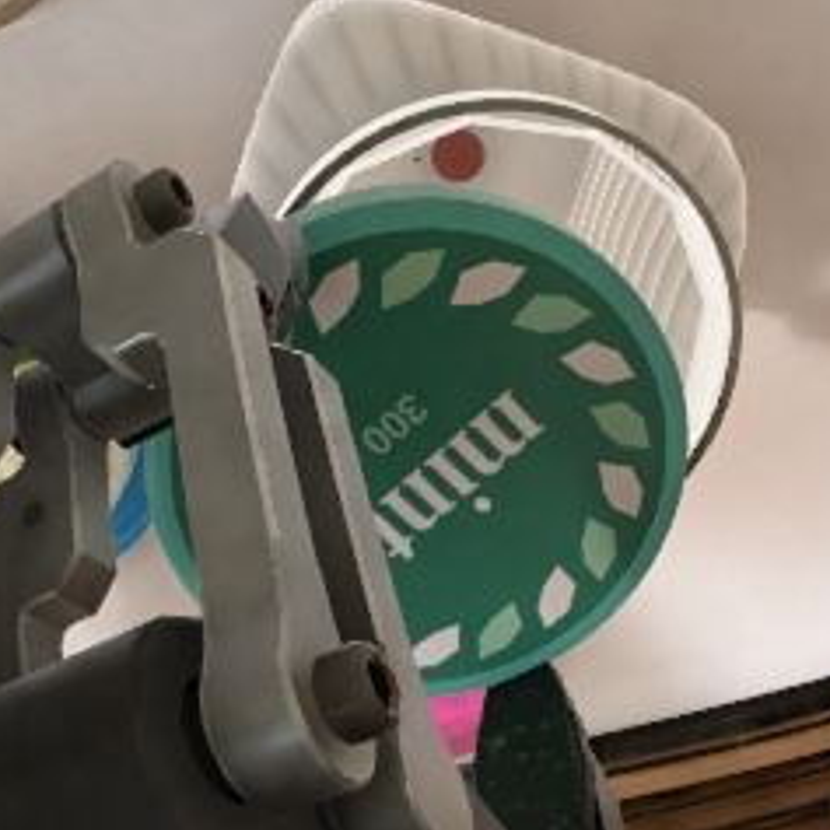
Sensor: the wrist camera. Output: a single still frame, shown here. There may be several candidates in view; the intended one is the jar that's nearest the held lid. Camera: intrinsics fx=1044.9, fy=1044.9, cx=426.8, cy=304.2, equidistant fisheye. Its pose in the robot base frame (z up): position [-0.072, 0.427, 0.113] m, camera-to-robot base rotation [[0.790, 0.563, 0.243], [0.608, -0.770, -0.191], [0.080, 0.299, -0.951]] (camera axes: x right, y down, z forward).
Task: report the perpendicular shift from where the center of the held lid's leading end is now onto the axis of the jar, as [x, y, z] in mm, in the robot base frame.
[2.8, 19.8, 0.0]
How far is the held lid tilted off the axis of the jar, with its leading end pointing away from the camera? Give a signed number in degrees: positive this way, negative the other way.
1
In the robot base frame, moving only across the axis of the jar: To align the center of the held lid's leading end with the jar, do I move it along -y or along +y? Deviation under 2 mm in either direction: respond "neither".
+y
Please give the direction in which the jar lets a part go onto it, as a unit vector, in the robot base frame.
[0.00, 0.00, -1.00]
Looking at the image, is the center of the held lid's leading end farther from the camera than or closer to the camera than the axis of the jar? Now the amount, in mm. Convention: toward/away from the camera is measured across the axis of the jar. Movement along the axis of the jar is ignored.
9.8 mm farther
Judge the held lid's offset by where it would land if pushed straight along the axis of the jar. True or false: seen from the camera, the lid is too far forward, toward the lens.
False
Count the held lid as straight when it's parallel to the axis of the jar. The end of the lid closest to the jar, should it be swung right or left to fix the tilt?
It should be swung right.
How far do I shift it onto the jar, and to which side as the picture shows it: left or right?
17.5 mm to the right
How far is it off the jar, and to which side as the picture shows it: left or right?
17.5 mm to the left
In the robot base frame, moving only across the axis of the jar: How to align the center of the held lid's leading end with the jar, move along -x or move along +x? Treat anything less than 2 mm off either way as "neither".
+x
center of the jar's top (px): (500, 357)
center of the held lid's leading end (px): (416, 445)
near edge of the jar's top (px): (434, 106)
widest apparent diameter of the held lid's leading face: 519 px
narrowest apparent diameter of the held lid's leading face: 475 px
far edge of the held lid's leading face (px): (478, 651)
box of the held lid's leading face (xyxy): [152, 184, 669, 662]
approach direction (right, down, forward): [-0.08, -0.30, 0.95]
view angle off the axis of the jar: 22°
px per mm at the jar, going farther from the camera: 5.6
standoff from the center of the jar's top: 3.3 mm
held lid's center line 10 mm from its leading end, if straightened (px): (420, 472)
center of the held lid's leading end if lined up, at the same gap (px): (503, 364)
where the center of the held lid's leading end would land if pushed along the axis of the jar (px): (414, 437)
